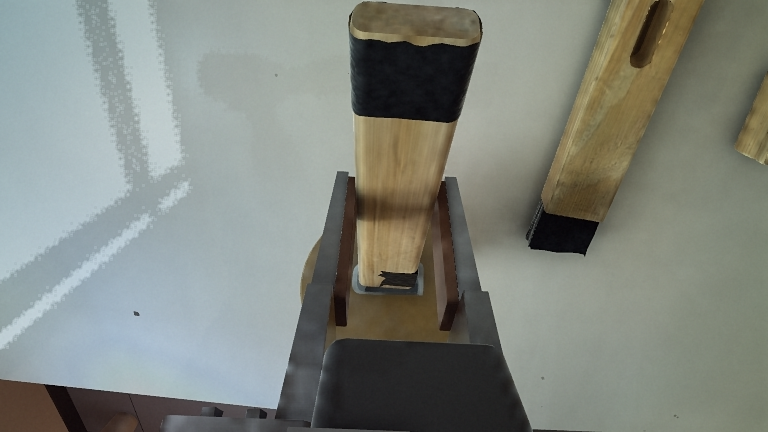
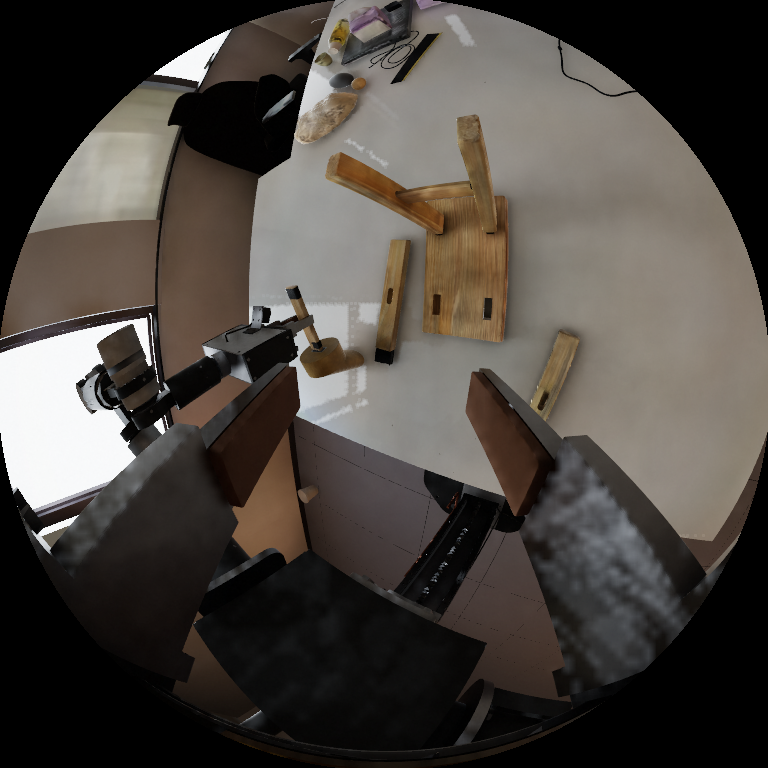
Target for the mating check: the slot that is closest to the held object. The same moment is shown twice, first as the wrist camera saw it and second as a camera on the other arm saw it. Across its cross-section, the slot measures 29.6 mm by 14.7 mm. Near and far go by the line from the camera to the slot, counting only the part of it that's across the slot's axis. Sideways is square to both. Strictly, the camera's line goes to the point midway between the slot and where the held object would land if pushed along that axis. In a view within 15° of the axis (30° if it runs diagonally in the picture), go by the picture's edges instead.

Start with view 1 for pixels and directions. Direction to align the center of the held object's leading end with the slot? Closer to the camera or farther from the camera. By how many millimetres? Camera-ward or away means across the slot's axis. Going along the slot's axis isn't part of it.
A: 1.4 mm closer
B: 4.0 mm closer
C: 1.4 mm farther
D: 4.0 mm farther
C

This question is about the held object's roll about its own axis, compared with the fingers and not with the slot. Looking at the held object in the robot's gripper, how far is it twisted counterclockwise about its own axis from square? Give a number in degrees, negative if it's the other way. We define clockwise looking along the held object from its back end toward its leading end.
-1

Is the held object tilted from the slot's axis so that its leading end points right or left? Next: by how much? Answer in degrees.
Left, 7 degrees

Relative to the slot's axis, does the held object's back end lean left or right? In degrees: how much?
Right, 7 degrees

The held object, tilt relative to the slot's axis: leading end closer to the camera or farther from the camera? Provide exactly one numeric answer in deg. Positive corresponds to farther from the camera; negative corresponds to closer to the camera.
4

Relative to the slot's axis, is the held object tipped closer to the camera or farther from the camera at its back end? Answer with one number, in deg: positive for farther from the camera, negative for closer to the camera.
-4

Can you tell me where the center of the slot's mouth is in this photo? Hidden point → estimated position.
(387, 278)

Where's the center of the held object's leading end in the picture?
(386, 278)

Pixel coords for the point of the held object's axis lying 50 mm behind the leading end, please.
(392, 228)

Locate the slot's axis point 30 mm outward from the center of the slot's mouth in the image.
(380, 249)

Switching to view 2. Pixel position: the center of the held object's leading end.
(317, 348)

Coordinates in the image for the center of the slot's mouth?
(318, 349)

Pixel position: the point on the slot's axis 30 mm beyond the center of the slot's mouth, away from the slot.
(312, 336)

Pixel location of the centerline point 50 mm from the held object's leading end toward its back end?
(308, 327)

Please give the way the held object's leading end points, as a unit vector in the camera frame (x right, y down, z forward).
[0.20, 0.70, 0.69]

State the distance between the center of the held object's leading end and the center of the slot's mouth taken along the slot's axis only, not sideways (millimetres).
3.1 mm

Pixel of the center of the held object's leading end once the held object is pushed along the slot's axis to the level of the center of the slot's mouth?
(318, 350)

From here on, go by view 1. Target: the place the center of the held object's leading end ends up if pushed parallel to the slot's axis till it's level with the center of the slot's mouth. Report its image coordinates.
(386, 281)
